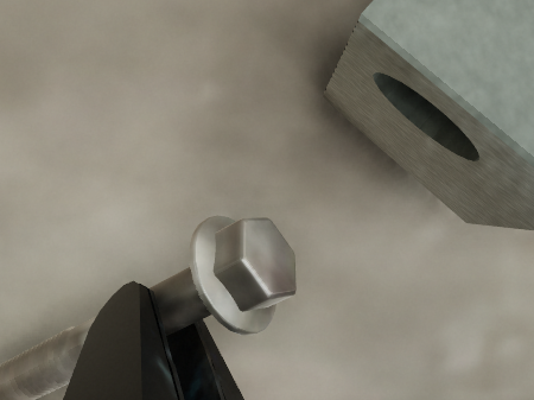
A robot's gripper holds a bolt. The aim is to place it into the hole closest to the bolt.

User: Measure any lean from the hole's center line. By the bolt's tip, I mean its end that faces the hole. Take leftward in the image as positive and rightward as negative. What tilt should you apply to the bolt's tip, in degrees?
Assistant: 19°
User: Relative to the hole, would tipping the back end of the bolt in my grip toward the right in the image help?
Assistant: Yes
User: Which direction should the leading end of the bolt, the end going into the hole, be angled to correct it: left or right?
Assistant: left
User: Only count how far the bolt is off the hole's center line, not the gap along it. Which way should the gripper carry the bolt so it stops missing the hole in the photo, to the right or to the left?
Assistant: It should carry it to the right.
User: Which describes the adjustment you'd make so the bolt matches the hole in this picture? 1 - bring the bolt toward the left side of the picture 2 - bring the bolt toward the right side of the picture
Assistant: 2
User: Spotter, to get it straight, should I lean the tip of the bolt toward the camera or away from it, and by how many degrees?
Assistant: Away from the camera, 32°
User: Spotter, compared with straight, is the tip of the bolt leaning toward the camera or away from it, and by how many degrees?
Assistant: Toward the camera, 32°
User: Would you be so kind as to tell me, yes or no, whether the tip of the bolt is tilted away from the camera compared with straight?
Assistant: No
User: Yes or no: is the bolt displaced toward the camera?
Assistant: Yes
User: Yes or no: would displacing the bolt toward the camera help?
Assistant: No
